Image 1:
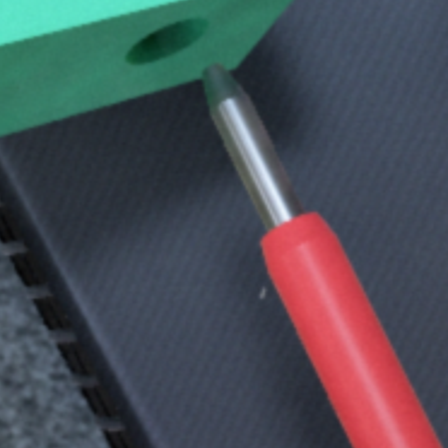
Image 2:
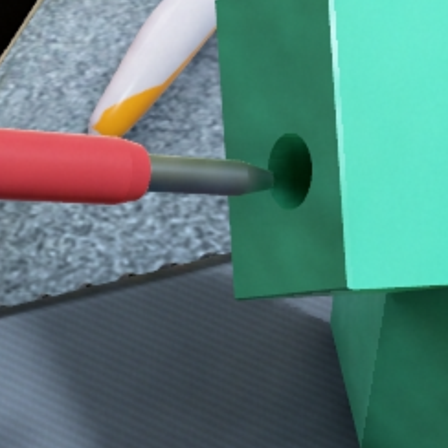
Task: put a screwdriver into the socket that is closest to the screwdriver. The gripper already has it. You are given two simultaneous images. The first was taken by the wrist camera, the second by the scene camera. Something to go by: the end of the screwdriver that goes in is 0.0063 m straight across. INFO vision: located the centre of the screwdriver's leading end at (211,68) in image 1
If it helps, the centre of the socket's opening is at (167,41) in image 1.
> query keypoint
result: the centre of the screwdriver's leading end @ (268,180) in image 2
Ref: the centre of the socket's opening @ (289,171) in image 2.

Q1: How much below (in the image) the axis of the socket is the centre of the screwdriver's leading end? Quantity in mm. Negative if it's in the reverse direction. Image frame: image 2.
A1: 0.9
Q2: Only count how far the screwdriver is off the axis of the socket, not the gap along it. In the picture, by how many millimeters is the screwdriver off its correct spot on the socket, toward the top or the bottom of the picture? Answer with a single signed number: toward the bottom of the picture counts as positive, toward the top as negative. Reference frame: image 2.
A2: +0.9 mm
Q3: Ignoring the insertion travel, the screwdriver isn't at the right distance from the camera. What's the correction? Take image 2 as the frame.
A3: Move it farther from the camera.
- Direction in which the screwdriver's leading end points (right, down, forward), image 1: [-0.45, -0.85, 0.28]
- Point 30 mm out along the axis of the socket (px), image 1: (310,336)
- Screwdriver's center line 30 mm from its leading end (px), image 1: (358,367)
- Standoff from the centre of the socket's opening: 4.6 mm
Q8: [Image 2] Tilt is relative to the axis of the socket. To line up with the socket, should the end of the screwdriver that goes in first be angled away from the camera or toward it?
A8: toward
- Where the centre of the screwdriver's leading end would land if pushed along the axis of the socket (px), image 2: (304,180)
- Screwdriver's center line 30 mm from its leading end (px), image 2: (12,164)
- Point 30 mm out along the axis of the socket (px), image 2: (36,170)
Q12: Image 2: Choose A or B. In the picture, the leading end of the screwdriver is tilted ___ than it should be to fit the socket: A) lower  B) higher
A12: A
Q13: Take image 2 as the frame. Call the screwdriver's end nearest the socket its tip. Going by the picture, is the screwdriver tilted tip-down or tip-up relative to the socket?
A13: tip-down
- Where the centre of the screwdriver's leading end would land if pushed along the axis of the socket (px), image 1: (189,24)
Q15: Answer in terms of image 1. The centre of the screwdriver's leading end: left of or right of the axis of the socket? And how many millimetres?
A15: Right, 2.5 mm
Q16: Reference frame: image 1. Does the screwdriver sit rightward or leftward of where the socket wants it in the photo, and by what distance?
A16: Rightward, 2.5 mm
